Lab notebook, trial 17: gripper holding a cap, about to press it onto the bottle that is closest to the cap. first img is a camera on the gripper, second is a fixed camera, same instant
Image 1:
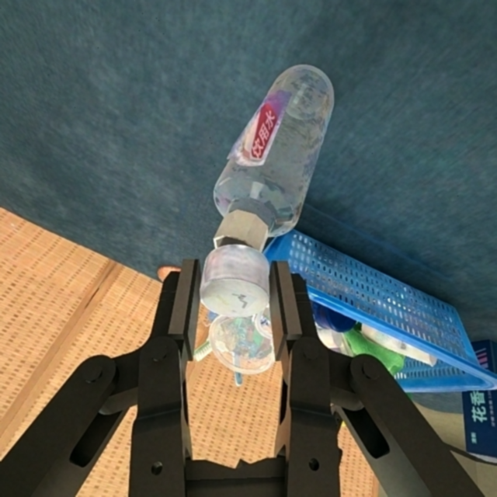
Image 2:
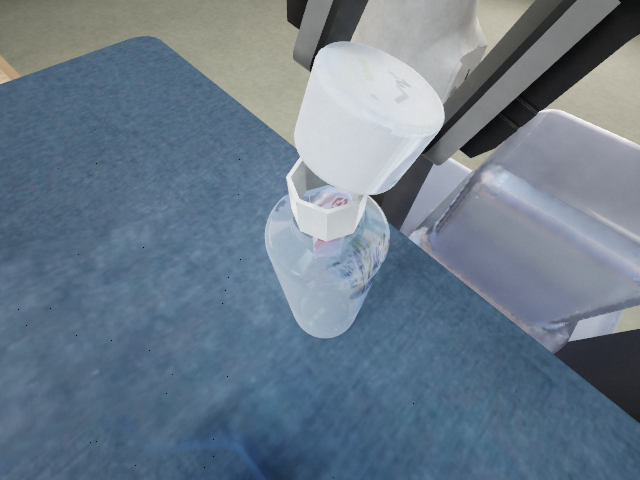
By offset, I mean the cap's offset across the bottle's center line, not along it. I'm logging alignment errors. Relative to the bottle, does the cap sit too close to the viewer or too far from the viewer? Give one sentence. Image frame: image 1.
It sits too close to the viewer.
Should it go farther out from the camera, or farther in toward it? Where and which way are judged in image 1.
Farther out from the camera, 4.0 mm.
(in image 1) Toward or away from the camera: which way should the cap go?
Away from the camera
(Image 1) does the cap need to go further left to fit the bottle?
yes
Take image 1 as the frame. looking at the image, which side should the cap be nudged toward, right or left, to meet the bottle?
left
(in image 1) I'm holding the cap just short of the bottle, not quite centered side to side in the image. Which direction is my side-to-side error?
Rightward.
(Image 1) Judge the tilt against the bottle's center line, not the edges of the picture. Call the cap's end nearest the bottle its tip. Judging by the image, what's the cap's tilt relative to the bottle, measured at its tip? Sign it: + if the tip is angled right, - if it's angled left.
-12.7°
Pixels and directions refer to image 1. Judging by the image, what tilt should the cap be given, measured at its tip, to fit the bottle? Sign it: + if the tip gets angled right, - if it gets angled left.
12.7°
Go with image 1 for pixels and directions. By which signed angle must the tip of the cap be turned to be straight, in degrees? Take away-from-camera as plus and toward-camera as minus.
-13.4°
